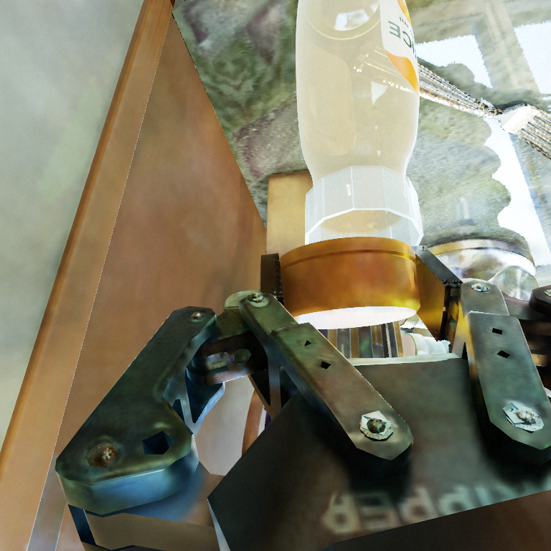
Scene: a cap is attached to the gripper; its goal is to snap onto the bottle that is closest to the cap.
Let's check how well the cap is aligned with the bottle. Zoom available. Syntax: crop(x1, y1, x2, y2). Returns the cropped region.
crop(190, 100, 470, 380)
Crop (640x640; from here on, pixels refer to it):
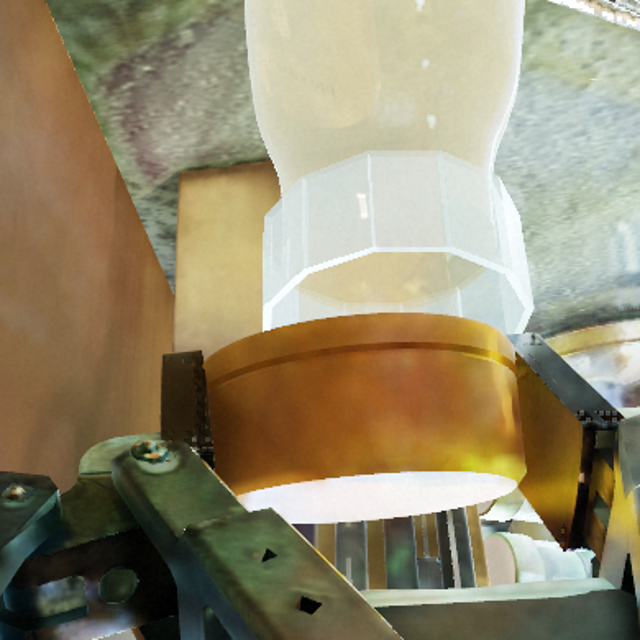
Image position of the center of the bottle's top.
(392, 327)
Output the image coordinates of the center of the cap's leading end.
(350, 366)
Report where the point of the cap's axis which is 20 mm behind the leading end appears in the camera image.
(361, 479)
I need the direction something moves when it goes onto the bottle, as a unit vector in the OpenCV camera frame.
[0.03, -0.88, 0.47]
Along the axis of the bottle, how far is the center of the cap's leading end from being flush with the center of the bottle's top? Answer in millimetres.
10 mm
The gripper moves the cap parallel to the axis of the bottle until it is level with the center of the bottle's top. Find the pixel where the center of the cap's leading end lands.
(347, 319)
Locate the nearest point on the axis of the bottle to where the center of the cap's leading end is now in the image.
(396, 374)
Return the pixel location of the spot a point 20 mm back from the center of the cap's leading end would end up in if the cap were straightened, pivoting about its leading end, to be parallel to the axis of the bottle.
(355, 471)
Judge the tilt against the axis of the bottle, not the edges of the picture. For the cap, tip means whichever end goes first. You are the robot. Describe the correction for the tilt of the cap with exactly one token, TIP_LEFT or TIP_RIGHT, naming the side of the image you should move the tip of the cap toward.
TIP_RIGHT
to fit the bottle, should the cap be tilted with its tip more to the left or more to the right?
right
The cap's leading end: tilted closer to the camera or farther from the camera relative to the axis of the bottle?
Closer
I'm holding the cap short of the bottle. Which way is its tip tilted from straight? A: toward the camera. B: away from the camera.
A
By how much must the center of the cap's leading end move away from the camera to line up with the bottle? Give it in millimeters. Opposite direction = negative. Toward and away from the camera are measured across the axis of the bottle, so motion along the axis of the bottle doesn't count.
4
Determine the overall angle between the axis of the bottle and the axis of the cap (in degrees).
13°
